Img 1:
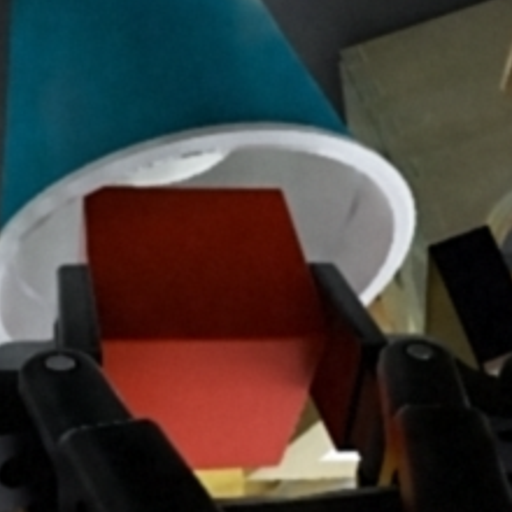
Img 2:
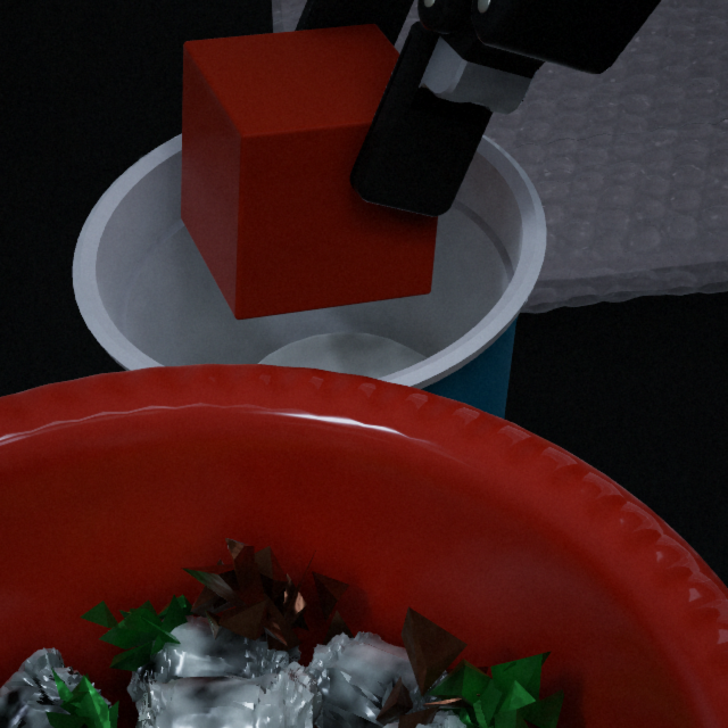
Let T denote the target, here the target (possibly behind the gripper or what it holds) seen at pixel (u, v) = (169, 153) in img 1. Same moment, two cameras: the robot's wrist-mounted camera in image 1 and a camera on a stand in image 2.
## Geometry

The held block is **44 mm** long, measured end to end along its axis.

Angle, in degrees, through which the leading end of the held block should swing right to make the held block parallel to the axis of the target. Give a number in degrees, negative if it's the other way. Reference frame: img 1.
-3

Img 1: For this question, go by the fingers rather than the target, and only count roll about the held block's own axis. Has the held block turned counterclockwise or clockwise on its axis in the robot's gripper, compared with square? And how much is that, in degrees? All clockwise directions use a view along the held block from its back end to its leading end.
1° clockwise

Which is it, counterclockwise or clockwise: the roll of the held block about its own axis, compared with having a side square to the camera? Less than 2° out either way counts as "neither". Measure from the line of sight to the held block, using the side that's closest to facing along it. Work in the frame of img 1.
Clockwise

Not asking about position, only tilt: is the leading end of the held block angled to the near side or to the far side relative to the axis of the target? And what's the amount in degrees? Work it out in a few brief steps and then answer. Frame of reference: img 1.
If it were straight, the held block would be seen about 57° from end-on
It's seen about 44° from end-on
Its back end leans 57 - 44 = 13° to the near side, so its leading end points to the far side
Final answer: 13° to the far side

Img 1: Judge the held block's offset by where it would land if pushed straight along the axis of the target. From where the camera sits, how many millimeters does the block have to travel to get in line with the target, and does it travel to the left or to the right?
5.7 mm, to the right

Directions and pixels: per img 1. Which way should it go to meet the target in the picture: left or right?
Right
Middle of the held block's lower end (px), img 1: [172, 259]
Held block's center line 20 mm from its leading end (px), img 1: [183, 323]
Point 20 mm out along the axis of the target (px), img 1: [186, 215]
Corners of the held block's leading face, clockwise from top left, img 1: [83, 183], [282, 186], [247, 322], [72, 323]
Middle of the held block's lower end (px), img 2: [303, 256]
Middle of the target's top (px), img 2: [331, 373]
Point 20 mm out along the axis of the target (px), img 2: [322, 308]
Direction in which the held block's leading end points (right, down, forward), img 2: [-0.06, 0.83, 0.56]
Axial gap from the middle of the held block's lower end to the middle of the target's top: 31.4 mm
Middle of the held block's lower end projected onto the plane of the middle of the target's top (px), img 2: [318, 359]
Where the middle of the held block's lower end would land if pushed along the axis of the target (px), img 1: [147, 158]

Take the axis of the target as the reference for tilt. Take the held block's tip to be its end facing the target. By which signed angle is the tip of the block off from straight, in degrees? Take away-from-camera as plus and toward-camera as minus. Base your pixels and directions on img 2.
-9°

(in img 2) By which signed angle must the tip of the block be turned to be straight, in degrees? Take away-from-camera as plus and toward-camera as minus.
+9°

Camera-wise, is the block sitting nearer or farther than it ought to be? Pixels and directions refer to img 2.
farther

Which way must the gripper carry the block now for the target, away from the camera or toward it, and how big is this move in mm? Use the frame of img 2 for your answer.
Toward the camera, 5.0 mm.
